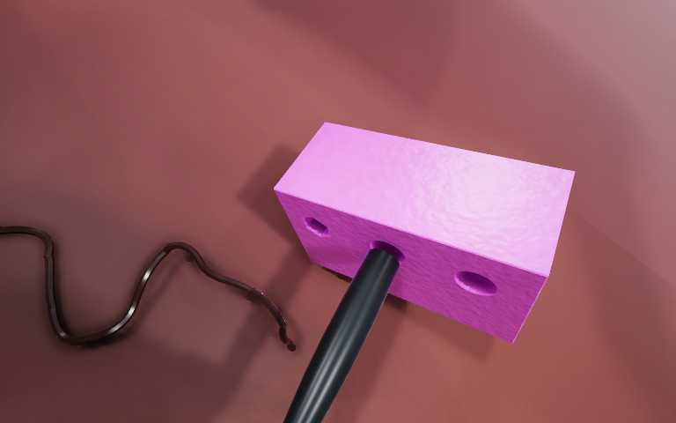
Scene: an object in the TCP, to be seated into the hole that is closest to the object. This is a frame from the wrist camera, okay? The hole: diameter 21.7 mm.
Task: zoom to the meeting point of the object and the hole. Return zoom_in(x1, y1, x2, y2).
zoom_in(270, 190, 470, 390)
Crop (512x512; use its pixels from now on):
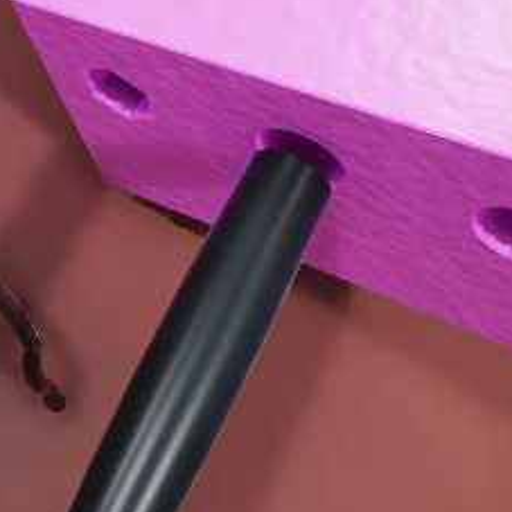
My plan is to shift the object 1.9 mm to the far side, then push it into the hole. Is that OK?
No. That move goes the wrong way. Shift the object 1.9 mm to the near side. Then slide it straight in.
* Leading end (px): [292, 173]
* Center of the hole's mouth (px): [300, 159]
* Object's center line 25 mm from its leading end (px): [243, 271]
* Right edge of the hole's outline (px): [345, 182]
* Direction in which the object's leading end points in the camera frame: [0.47, -0.76, 0.45]
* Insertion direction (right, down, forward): [0.48, -0.75, 0.46]
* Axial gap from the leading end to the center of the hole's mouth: 3.1 mm
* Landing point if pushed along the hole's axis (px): [298, 162]
